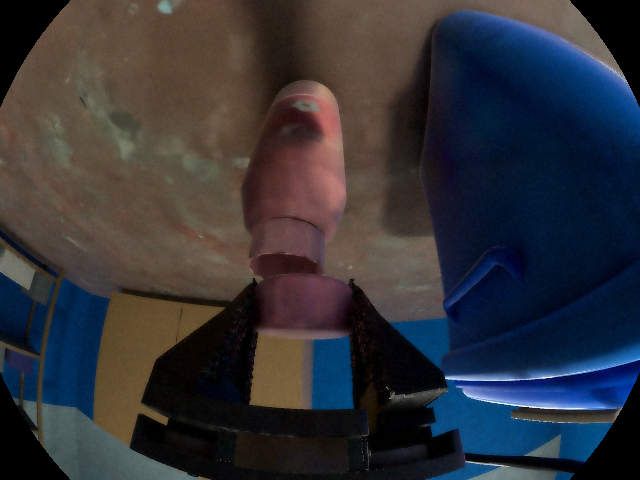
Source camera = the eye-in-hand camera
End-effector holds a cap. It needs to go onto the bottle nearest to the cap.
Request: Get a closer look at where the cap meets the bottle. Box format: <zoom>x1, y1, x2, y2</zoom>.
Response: <zoom>180, 170, 410, 400</zoom>
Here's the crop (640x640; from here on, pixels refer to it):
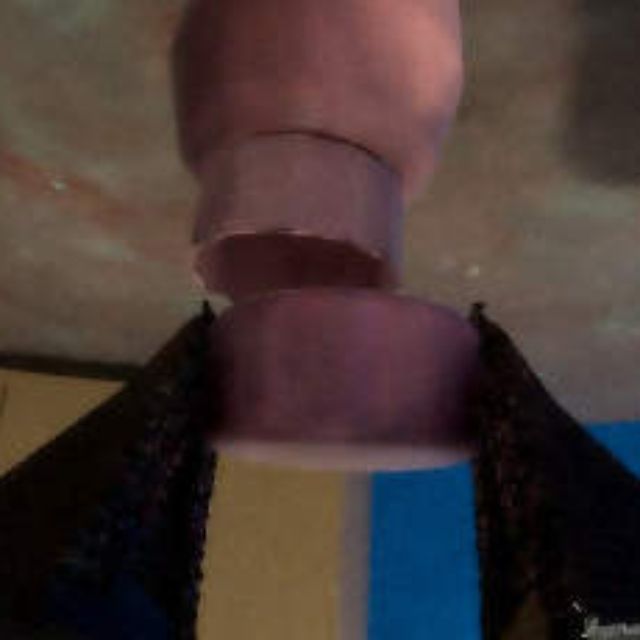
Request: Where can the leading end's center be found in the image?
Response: (346, 331)
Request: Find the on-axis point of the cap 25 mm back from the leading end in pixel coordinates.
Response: (341, 455)
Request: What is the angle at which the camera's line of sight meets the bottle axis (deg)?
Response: 67 degrees
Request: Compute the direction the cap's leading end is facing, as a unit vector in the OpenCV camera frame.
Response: [0.01, -0.87, 0.49]
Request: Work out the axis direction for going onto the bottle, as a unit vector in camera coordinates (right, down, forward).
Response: [0.02, -0.86, 0.51]
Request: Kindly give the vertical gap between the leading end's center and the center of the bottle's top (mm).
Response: 14.0 mm
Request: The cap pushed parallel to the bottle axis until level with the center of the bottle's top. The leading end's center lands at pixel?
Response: (349, 268)
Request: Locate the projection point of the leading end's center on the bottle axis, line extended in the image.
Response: (286, 339)
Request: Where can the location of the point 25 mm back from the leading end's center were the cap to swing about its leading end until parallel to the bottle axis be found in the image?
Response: (339, 454)
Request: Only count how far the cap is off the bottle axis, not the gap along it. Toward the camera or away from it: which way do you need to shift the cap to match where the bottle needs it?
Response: Away
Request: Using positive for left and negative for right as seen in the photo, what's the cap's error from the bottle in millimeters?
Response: -12.0 mm
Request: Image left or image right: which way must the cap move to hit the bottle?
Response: Image left
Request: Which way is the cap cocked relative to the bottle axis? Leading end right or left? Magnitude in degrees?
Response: Left, 1 degree
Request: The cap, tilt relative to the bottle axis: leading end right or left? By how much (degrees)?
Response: Left, 1 degree
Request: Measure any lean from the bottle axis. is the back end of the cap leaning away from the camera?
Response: yes
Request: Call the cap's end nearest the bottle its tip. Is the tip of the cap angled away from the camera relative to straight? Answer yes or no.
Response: no
